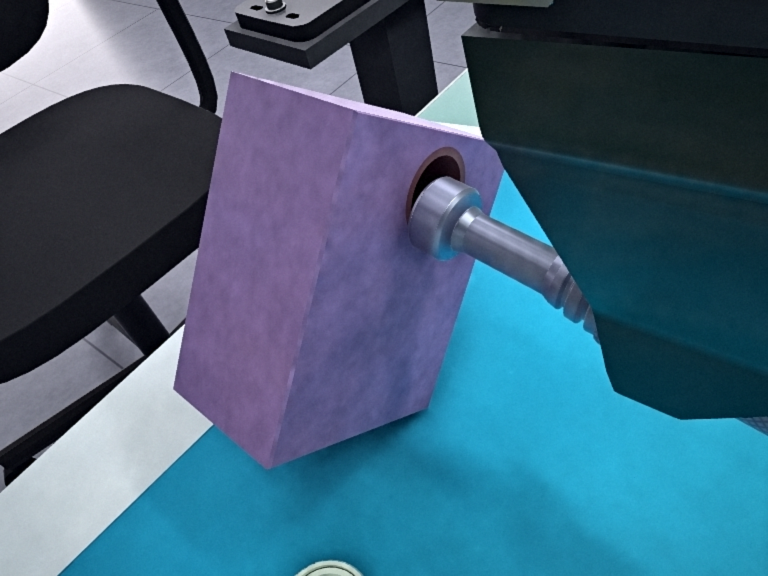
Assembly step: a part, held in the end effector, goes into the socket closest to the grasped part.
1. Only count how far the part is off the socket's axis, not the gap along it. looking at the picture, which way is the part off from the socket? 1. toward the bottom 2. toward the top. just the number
1
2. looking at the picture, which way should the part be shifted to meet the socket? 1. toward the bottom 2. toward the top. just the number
2
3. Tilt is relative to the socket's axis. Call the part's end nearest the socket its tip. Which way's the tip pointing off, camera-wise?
Toward the camera.
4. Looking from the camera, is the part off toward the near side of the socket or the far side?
Near side
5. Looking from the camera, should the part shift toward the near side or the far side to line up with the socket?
Far side
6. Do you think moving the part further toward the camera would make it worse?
Yes
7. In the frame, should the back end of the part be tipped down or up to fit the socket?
up
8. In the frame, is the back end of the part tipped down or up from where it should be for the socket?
down
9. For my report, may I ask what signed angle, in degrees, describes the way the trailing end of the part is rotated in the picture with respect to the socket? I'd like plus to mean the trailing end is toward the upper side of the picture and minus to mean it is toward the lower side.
-4°
